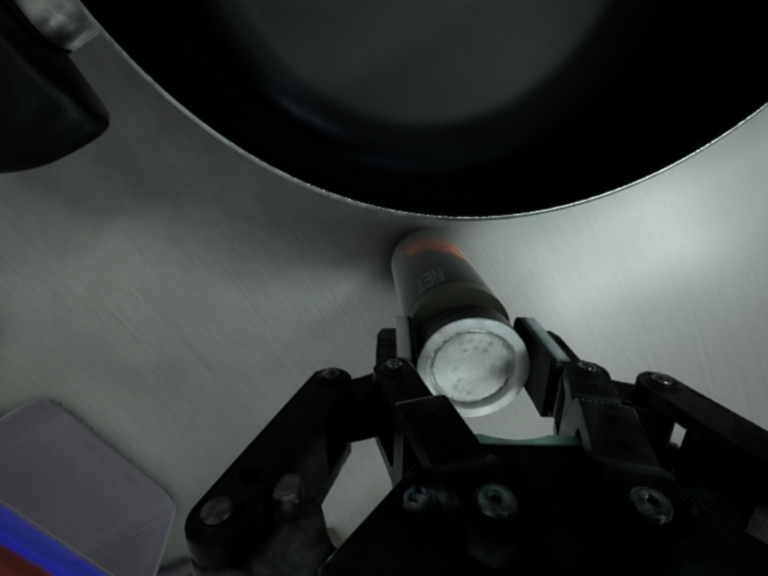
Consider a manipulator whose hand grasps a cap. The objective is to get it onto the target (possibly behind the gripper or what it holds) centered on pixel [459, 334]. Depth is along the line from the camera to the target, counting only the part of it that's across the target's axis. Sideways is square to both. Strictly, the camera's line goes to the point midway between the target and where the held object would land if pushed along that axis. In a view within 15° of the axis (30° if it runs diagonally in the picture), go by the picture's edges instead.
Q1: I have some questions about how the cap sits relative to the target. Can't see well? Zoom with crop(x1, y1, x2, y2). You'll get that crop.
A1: crop(370, 260, 540, 430)
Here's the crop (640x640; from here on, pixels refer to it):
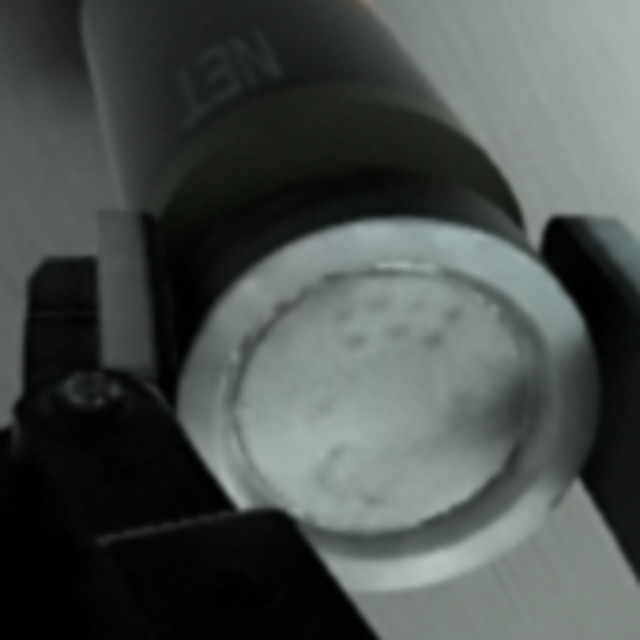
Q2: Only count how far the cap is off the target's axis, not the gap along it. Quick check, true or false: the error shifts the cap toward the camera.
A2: False
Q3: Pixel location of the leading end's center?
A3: [358, 349]
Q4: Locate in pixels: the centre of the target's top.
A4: [335, 281]
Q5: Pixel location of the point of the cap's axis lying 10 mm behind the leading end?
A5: [379, 401]
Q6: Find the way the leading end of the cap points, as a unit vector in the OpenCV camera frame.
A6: [-0.01, -0.35, 0.94]
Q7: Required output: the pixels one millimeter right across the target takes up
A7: 9.7
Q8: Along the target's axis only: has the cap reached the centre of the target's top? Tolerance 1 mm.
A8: No
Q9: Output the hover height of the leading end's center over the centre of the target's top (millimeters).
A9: 5.1
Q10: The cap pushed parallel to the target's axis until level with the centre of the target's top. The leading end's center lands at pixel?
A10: [347, 324]
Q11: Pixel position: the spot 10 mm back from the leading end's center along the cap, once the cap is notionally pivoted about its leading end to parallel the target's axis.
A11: [382, 403]
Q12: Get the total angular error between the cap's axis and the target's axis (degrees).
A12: 2.5
